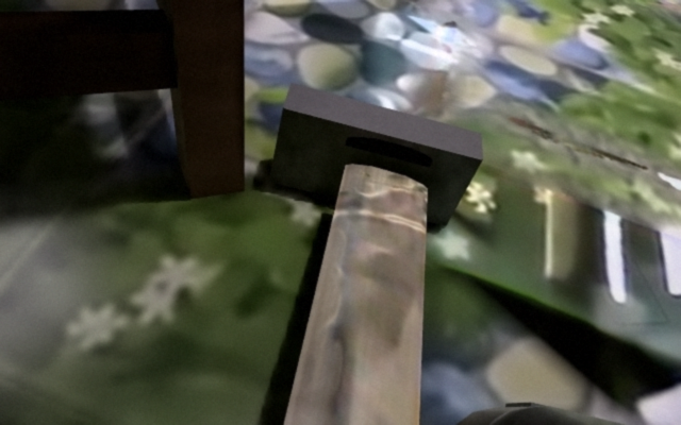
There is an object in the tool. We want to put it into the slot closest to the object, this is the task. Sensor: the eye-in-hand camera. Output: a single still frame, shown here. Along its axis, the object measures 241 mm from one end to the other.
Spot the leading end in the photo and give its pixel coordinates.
[386, 177]
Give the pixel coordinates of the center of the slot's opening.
[390, 149]
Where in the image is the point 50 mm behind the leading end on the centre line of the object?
[379, 233]
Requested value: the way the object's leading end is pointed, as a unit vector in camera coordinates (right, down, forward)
[0.13, -0.58, 0.81]
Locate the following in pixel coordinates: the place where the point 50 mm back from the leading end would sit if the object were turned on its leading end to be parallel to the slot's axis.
[378, 247]
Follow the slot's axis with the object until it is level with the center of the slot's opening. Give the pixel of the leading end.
[387, 167]
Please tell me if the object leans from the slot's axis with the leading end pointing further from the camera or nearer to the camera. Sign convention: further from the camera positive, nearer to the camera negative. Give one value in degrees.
+10.9
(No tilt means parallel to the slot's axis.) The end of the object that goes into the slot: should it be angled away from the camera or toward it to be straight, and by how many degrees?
Toward the camera, 10.9°
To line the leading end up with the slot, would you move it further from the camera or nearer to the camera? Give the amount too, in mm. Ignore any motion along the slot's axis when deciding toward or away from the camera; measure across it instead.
nearer, 12.9 mm
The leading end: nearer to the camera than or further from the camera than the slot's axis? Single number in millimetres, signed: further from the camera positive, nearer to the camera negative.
+12.9
